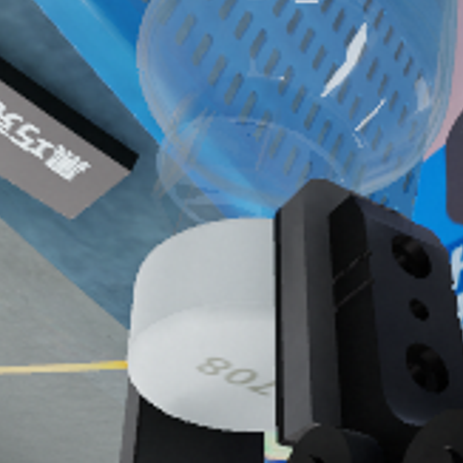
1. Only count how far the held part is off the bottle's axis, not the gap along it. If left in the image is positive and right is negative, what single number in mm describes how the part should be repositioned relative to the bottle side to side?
+4.8 mm

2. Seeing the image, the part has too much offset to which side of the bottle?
The right

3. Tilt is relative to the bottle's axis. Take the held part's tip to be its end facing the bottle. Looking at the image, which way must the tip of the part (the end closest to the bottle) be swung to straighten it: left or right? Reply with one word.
right

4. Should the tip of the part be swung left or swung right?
It should be swung right.

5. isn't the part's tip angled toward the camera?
no
